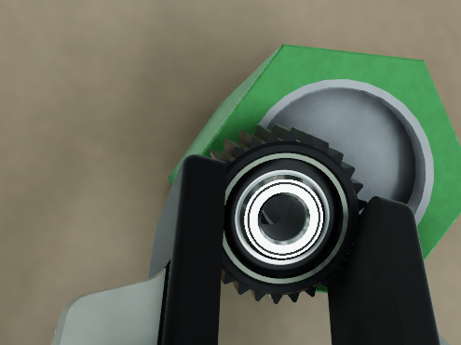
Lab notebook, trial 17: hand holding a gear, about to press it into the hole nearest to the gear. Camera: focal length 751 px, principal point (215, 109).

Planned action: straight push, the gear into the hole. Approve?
No. Swing the gear's tail end 10 deg left and 3 deg up in the image, pivoting on its leading end. Shift the gear 12.8 mm right and 5.2 mm up in the image. Then slide it straight in.
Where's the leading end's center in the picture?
(268, 203)
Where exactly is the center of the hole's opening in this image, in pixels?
(338, 173)
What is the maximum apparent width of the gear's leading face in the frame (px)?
160 px
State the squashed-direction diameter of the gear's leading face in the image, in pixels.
153 px
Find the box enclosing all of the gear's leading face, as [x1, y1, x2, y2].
[188, 123, 345, 281]
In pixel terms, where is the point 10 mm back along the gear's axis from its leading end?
(281, 216)
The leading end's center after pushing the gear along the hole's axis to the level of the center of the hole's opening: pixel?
(267, 201)
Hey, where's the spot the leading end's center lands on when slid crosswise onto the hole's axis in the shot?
(340, 174)
